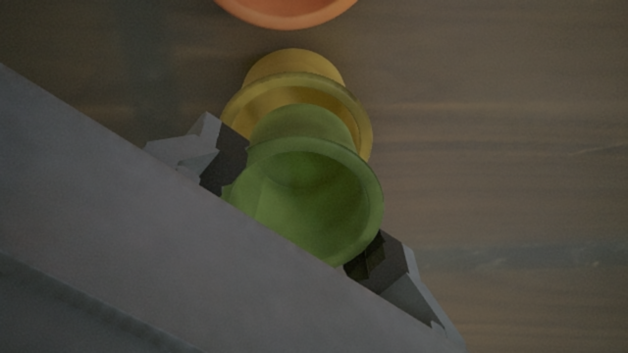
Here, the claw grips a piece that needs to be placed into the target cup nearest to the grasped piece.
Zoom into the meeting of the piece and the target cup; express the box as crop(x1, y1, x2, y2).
crop(170, 30, 420, 280)
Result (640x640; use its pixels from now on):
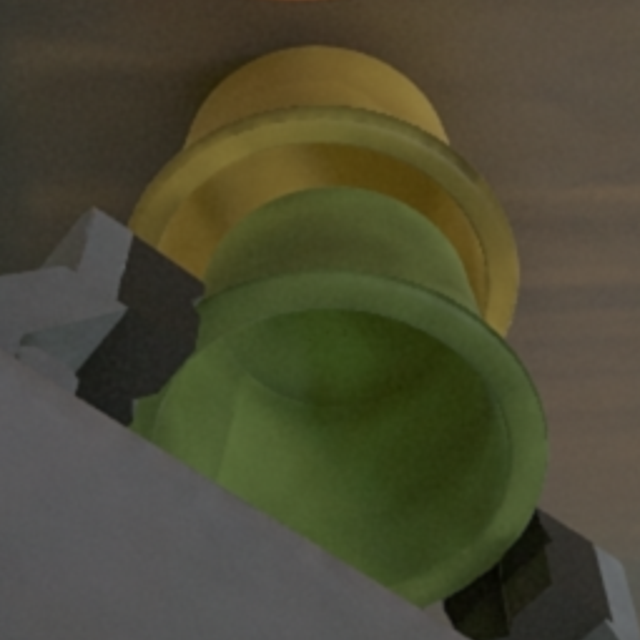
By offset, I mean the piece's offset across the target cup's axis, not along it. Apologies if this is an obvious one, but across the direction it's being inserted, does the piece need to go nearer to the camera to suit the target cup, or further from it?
further
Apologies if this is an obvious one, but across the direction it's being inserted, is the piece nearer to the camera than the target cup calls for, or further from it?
nearer
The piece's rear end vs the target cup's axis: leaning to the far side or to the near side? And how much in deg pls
3° to the near side
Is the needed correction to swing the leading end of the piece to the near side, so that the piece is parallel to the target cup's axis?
Yes
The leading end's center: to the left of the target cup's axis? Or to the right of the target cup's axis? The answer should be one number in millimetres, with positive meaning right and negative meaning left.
2.2
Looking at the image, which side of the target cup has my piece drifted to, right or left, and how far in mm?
Right, 2.2 mm
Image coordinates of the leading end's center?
(335,303)
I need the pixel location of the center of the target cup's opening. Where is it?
(319,296)
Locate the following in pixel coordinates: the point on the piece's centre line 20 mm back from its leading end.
(333,383)
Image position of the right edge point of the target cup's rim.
(487,292)
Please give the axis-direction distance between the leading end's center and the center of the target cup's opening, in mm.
3.3
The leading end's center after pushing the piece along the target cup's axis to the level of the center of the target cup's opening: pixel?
(335,290)
